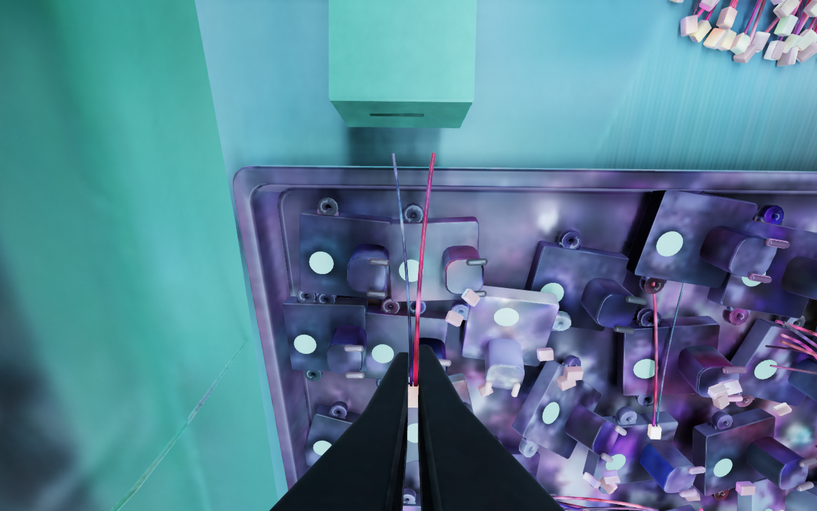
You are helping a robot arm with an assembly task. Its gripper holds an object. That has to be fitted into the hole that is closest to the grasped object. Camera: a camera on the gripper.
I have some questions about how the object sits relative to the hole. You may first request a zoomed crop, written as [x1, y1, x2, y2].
[310, 70, 540, 300]
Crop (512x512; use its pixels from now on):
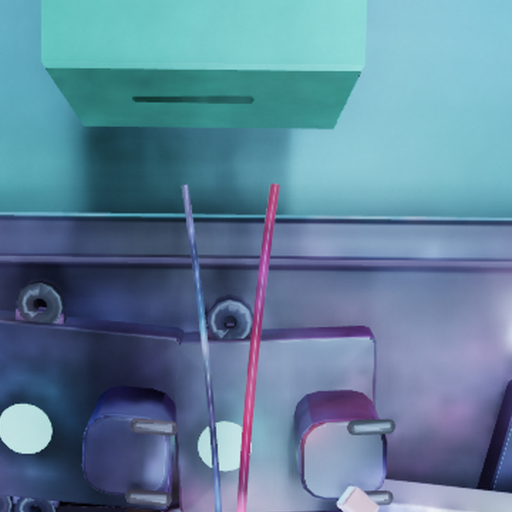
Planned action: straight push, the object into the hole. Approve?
No. Tilt the object's back end 3 degrees away from the viewer, pivoting on its leading end. Move the object 4.8 mm to the left and 4.9 mm toward the viewer. Then guide it straight in.
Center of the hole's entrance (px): (193, 99)
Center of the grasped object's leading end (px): (230, 184)
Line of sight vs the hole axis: 75 degrees
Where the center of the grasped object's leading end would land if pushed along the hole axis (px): (231, 111)
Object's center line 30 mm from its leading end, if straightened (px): (226, 417)
